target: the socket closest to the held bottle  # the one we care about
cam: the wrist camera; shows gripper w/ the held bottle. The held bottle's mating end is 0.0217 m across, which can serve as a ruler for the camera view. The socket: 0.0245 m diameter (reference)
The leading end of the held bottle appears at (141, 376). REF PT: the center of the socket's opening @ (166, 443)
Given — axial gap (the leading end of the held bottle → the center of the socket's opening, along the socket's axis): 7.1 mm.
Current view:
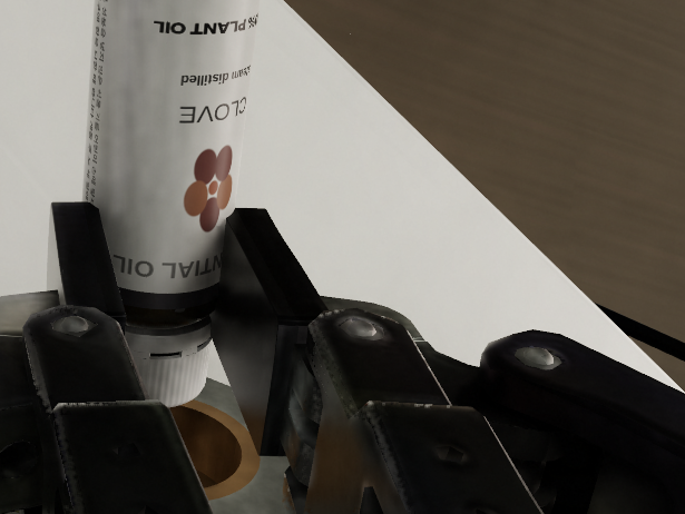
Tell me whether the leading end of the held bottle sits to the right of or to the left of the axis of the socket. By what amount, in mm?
5.3 mm left

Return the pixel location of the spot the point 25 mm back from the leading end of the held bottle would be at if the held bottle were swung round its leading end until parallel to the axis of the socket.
(156, 243)

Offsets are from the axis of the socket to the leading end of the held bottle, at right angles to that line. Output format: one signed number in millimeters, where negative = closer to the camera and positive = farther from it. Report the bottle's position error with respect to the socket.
8.0

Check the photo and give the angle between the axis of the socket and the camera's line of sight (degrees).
56

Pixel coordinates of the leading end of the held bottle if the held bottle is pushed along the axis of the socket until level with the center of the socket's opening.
(137, 412)

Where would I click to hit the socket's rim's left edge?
(92, 432)

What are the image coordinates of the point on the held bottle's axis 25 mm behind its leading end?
(153, 242)

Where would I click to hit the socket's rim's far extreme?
(170, 403)

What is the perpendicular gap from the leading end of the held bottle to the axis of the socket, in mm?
9.6
